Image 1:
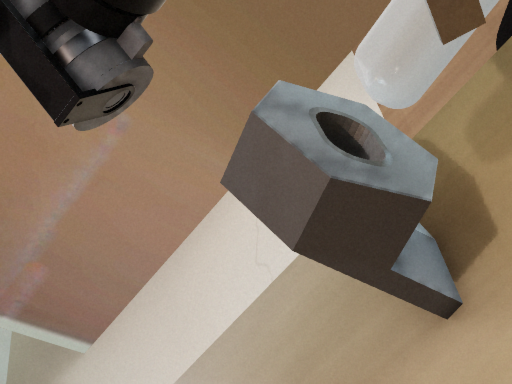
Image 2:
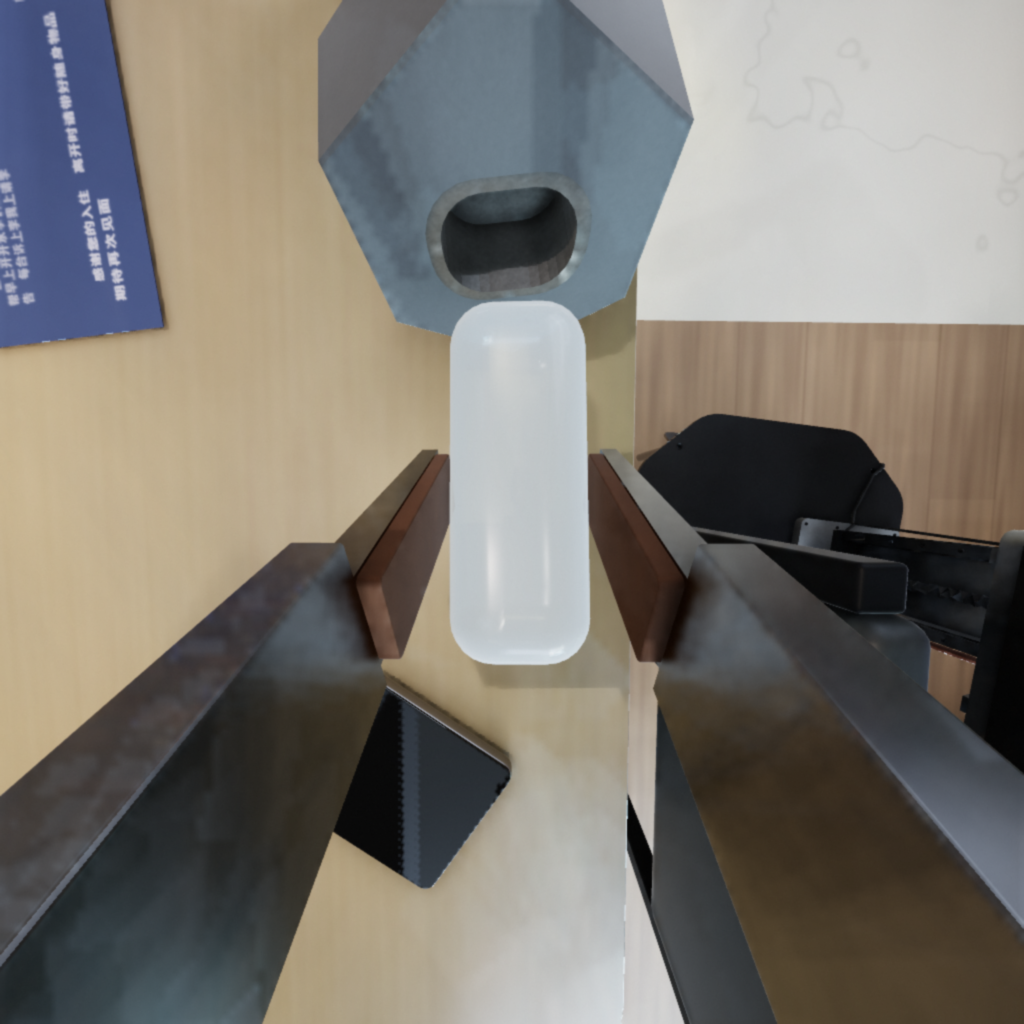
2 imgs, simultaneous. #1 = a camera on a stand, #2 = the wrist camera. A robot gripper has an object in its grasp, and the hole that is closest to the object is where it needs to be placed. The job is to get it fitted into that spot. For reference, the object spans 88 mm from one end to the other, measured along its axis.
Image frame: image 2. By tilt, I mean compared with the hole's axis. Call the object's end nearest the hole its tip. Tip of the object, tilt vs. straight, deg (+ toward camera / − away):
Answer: 7°
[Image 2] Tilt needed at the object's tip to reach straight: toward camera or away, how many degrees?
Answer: Away, 7°
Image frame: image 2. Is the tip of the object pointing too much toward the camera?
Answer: Yes
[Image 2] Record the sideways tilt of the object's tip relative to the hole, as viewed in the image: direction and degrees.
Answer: Right, 6°
